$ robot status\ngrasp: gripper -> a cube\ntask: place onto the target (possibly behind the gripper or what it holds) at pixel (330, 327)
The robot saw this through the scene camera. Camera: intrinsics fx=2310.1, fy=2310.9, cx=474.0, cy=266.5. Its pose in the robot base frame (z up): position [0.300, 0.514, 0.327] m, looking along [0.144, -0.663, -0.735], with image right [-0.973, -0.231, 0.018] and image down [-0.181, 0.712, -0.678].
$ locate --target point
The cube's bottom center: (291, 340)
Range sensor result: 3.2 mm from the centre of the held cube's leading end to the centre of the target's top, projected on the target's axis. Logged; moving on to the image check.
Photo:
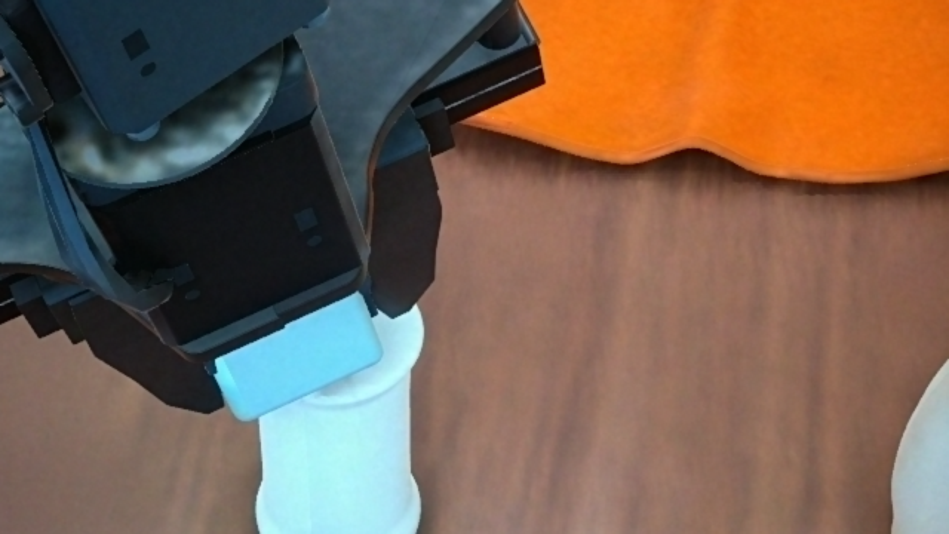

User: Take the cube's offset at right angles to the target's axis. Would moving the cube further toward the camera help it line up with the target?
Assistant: No

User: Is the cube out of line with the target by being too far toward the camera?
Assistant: Yes

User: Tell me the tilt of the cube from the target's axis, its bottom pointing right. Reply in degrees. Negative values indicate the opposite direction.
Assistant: 13

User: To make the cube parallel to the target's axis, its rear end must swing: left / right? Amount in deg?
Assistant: 13° right

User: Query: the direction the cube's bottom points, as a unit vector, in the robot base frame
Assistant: [-0.21, -0.11, -0.97]

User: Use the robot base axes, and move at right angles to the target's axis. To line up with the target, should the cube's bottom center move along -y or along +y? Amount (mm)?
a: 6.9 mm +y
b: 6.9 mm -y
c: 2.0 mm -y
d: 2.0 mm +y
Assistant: b

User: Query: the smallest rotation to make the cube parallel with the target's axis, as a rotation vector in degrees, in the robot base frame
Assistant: [7, -12, 0]

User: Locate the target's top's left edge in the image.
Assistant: (236, 332)

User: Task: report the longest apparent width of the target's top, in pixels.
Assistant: 186

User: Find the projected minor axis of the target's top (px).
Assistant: 138

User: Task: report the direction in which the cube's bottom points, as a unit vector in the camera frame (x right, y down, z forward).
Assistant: [0.21, 0.62, 0.76]

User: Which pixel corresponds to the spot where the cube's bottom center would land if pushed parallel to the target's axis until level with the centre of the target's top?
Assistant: (291, 354)

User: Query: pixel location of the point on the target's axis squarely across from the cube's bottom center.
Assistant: (330, 314)
